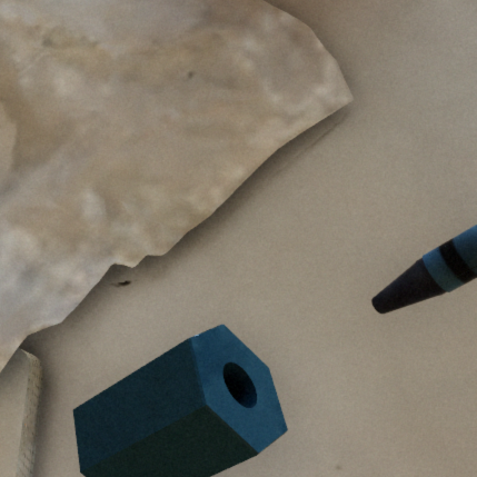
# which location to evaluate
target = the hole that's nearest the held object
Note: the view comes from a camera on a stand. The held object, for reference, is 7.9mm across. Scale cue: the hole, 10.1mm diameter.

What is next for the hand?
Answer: Move the held object 8 mm closer to the camera. Then push it straight in.
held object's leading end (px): [376, 307]
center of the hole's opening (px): [240, 384]
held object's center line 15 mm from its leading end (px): [449, 266]
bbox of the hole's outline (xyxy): [223, 362, 256, 408]
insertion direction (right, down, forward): [-0.62, 0.52, 0.59]
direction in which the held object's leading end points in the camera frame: [-0.62, 0.53, 0.58]
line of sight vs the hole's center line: 60°
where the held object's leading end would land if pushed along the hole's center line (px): [256, 372]
